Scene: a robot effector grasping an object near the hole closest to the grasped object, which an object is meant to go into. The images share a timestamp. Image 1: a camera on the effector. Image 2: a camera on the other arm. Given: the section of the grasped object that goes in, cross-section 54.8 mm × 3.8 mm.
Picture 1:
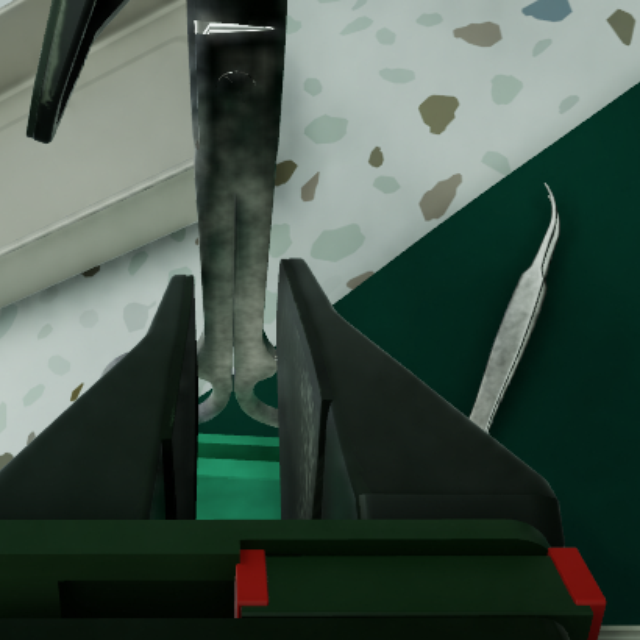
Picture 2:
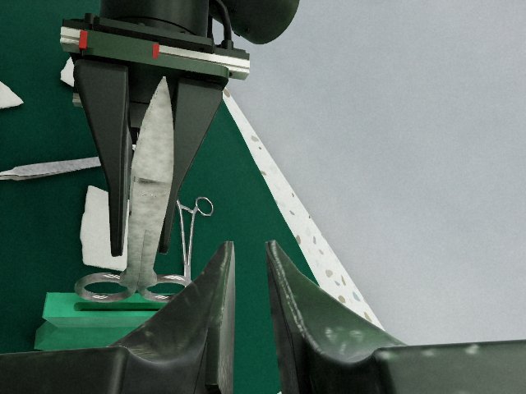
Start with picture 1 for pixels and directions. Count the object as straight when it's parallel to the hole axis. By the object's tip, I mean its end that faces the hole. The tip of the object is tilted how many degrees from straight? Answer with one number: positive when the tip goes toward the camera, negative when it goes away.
-11°

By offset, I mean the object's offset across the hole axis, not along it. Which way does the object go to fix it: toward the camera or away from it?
Away from the camera, 2 mm.

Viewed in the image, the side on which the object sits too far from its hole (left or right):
Left

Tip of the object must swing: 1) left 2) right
1

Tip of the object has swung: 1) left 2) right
2
